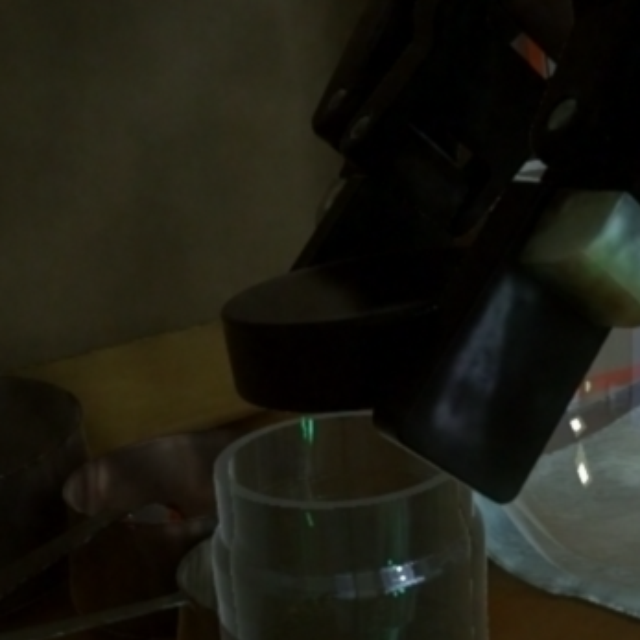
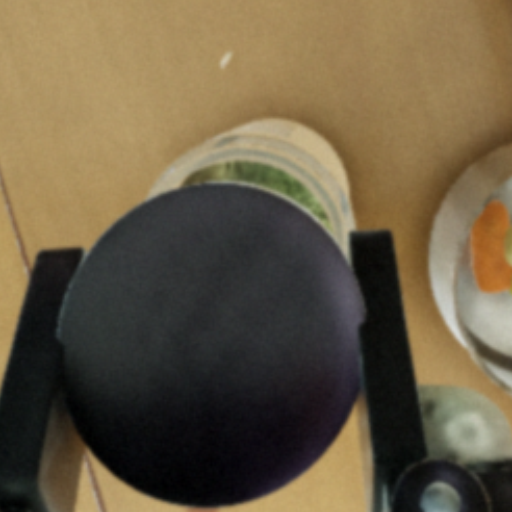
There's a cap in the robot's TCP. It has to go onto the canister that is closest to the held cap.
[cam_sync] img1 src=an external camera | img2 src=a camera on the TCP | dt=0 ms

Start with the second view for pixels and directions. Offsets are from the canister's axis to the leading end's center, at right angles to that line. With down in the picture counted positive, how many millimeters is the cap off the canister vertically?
7.0 mm
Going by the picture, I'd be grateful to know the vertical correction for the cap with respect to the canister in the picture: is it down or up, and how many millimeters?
Up, 7.0 mm
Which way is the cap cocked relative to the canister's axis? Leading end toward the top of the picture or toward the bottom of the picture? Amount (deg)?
down, 6°
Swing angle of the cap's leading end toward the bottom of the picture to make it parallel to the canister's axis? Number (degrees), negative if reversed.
-6
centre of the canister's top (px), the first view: (344, 453)
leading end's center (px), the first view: (384, 359)
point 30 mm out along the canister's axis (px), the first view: (329, 256)
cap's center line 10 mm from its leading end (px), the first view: (372, 294)
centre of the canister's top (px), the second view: (238, 260)
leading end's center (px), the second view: (220, 325)
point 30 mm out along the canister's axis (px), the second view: (214, 306)
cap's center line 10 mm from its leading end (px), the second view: (214, 338)
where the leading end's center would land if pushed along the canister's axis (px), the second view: (231, 302)
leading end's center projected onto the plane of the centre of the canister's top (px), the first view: (389, 446)
